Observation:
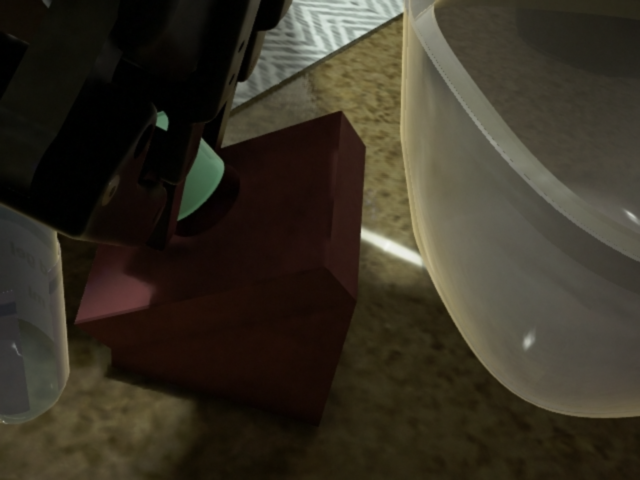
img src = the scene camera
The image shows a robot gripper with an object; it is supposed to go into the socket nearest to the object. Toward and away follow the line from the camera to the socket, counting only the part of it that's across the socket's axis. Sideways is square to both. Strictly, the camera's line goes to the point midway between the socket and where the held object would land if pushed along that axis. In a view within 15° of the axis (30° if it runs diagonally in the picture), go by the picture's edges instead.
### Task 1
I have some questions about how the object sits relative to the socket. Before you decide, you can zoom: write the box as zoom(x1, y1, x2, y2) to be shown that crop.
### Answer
zoom(120, 90, 300, 270)
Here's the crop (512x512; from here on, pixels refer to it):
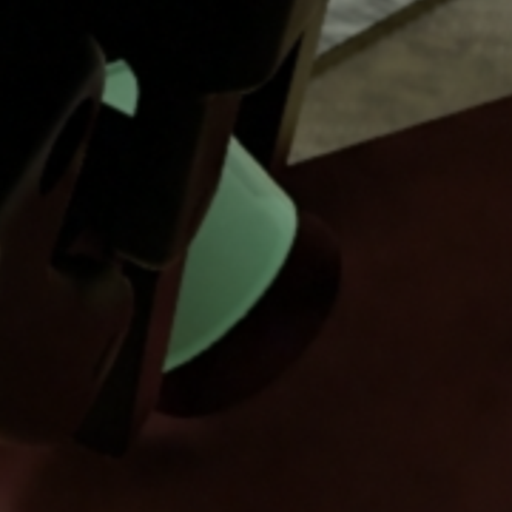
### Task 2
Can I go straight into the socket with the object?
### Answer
No. Swing the object's tail end 13° toward the viewer, pivoting on its leading end. Move the object 0.33 cm away from the viewer. Then guide it straight in.
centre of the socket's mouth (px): [233, 310]
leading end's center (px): [204, 286]
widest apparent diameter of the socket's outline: 256 px
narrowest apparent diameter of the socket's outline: 153 px
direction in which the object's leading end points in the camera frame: [0.57, 0.63, 0.53]
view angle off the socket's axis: 54°
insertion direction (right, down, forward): [0.46, 0.54, 0.70]
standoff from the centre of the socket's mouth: 0.70 cm
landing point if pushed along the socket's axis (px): [244, 327]
